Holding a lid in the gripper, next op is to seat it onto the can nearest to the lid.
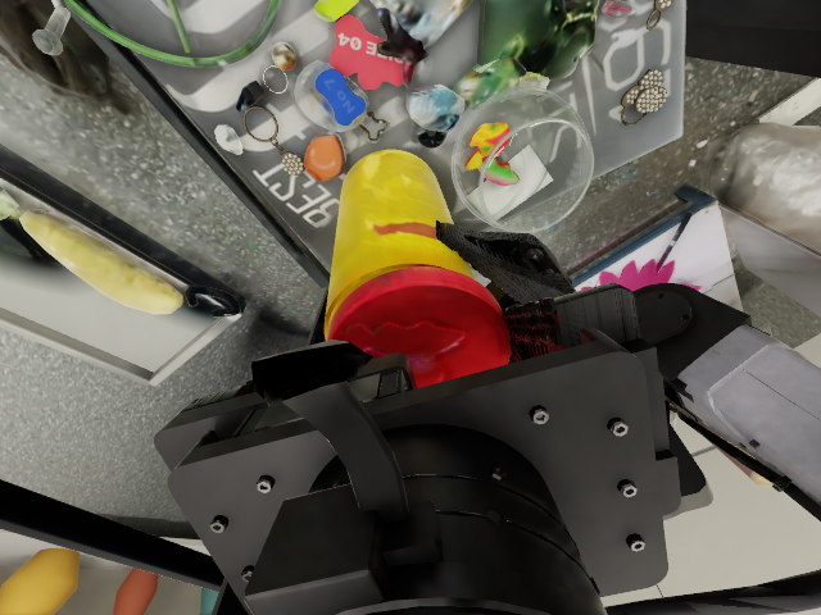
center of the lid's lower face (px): (417, 344)
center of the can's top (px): (407, 331)
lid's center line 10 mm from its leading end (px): (419, 358)
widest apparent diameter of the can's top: 163 px
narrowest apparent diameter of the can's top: 117 px
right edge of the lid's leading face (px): (505, 331)
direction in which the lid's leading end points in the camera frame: [-0.09, -0.57, 0.81]
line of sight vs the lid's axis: 42 deg
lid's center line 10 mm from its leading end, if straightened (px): (420, 360)
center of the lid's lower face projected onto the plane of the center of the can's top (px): (415, 332)
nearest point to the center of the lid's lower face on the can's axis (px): (408, 343)
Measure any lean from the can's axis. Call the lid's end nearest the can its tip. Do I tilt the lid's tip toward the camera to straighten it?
Yes.
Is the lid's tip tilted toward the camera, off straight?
No.
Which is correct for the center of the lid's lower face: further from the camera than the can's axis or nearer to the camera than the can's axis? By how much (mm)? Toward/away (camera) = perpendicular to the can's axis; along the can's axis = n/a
1.6 mm further
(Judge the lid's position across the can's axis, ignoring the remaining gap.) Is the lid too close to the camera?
No.
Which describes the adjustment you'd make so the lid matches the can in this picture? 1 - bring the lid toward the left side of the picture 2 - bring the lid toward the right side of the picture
1
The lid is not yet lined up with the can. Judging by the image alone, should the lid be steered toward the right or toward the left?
Toward the left
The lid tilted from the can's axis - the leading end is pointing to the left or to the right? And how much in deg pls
0 deg
